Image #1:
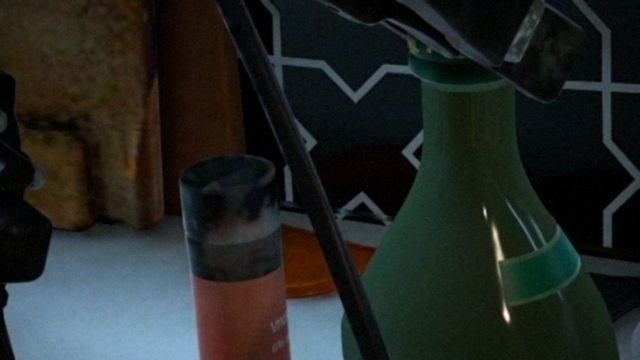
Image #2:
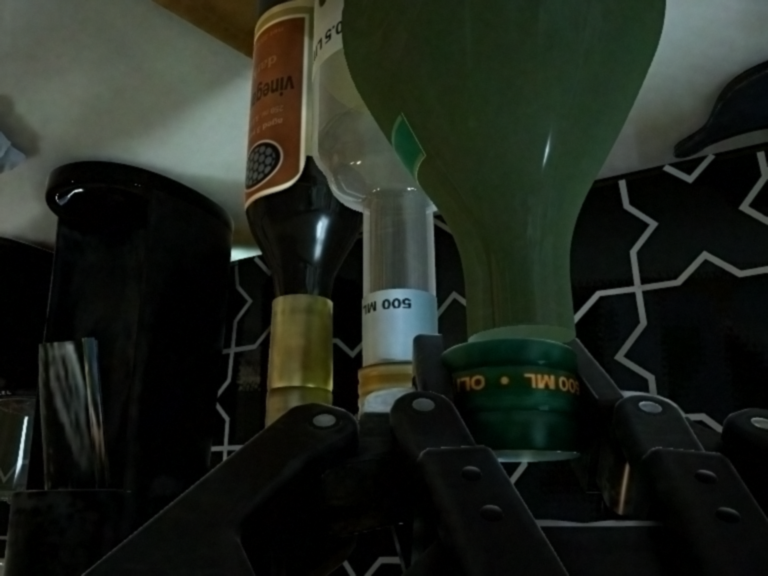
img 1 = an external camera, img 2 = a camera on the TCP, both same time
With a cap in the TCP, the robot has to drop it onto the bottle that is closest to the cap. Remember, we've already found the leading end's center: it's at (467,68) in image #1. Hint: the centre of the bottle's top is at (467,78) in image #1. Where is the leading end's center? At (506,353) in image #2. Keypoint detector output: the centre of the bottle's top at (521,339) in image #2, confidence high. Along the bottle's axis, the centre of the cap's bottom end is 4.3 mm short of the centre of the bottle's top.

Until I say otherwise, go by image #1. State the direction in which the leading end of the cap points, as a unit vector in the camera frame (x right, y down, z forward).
[0.06, 0.93, 0.37]

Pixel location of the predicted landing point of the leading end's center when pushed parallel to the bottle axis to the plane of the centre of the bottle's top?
(467,84)

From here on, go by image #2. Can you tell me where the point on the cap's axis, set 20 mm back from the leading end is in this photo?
(511,442)

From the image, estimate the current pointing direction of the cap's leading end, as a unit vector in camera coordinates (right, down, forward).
[0.01, -0.95, 0.33]

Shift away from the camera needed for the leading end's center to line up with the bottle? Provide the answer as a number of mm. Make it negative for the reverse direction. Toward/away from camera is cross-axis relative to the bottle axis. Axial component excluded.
+4.4

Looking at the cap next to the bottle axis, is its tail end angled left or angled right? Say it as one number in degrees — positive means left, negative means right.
+1

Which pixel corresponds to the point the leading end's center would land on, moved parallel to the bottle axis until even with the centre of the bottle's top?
(505,335)

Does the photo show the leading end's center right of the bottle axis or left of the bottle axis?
left

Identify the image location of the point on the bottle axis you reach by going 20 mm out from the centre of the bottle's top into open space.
(527,424)
